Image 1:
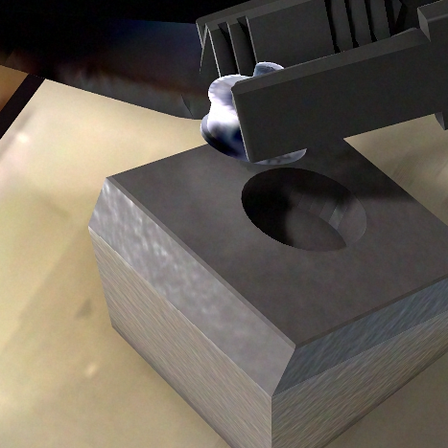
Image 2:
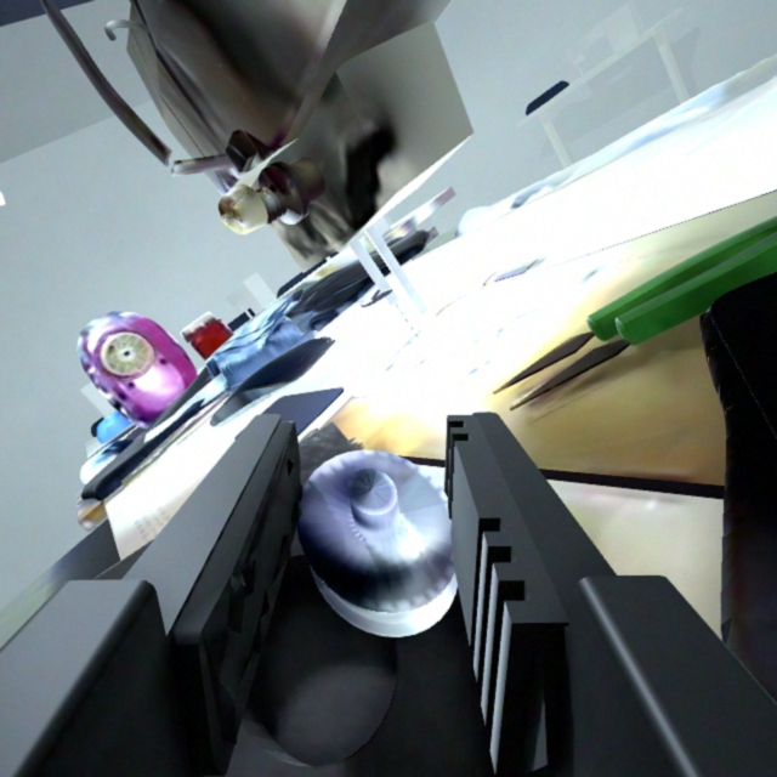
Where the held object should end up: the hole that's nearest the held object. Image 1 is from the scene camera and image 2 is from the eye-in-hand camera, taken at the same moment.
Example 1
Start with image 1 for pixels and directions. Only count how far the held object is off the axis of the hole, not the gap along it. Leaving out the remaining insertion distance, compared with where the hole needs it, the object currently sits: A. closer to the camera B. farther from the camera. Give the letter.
B

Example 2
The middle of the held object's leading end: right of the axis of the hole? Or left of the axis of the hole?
left

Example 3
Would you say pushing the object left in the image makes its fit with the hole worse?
Yes

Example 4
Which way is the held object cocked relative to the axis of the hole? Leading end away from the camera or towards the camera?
towards

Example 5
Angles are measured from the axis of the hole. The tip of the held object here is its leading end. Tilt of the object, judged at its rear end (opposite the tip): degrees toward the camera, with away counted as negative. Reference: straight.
-7°

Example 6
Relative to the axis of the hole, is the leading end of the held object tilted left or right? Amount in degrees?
right, 5 degrees

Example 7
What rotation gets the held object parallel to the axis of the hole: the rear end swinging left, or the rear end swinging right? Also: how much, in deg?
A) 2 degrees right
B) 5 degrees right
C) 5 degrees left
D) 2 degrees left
B
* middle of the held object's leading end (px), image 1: (253, 137)
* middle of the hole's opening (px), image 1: (304, 208)
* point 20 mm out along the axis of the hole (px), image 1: (340, 130)
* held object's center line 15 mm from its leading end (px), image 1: (274, 72)
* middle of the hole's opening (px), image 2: (307, 646)
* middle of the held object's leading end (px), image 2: (382, 551)
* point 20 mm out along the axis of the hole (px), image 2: (256, 607)
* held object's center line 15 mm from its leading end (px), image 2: (378, 503)
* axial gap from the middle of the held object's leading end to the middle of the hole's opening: 6 mm
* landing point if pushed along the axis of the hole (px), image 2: (389, 566)
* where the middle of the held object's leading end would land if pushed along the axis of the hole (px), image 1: (243, 162)
